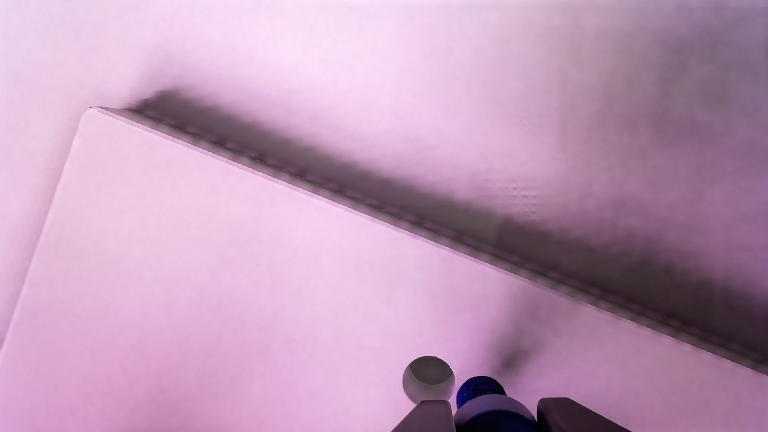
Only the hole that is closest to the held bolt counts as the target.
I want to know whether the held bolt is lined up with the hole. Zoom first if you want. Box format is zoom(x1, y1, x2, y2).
zoom(360, 162, 630, 432)
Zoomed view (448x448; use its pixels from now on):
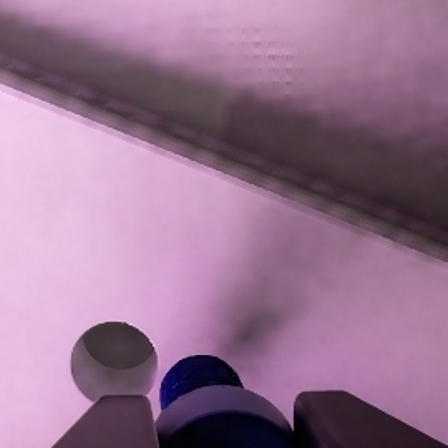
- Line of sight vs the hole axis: 16 degrees
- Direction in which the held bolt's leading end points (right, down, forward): [0.05, -0.03, 1.00]

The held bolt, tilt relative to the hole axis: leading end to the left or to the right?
Left

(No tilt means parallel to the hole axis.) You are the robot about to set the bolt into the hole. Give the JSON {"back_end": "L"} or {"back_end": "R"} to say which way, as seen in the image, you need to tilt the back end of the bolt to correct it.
{"back_end": "L"}
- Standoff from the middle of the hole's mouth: 6.7 mm

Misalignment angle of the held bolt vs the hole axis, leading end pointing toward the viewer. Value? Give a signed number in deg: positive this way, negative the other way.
-2
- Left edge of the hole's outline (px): (71, 361)
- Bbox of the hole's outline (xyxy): [71, 322, 157, 407]
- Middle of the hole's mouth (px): (114, 364)
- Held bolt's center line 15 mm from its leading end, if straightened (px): (204, 445)
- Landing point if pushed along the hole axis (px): (199, 375)
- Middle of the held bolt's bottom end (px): (200, 394)
